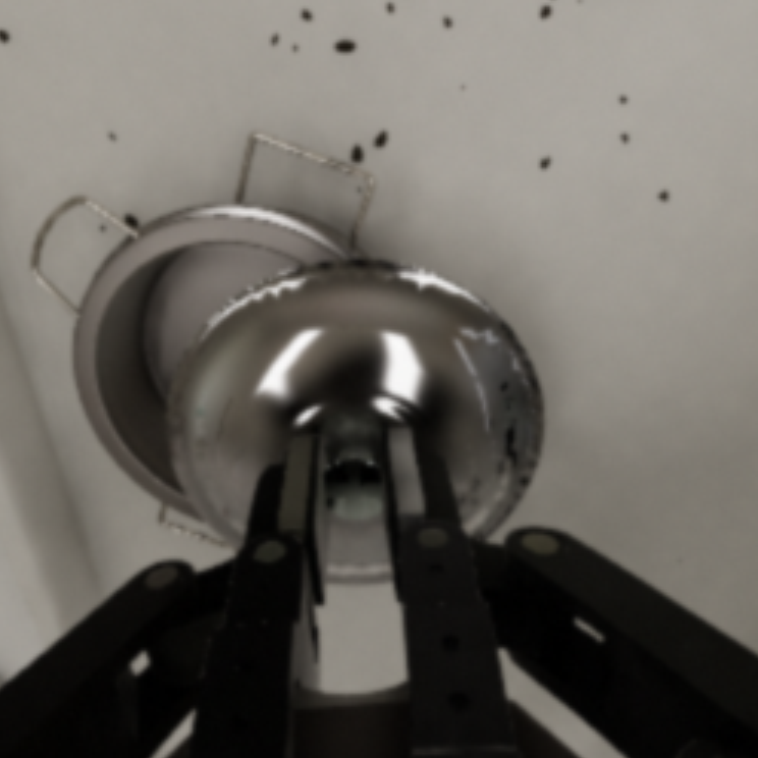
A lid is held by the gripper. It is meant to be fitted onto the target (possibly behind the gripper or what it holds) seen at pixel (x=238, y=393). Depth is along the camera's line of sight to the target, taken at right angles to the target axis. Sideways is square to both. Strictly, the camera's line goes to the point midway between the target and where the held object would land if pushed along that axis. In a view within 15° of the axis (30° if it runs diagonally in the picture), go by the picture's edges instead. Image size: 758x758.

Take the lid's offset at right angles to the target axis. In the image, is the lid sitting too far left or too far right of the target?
Right
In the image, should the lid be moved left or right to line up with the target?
Left
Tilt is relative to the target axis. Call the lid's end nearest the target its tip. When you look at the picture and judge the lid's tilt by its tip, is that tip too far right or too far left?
The tip is too far left.
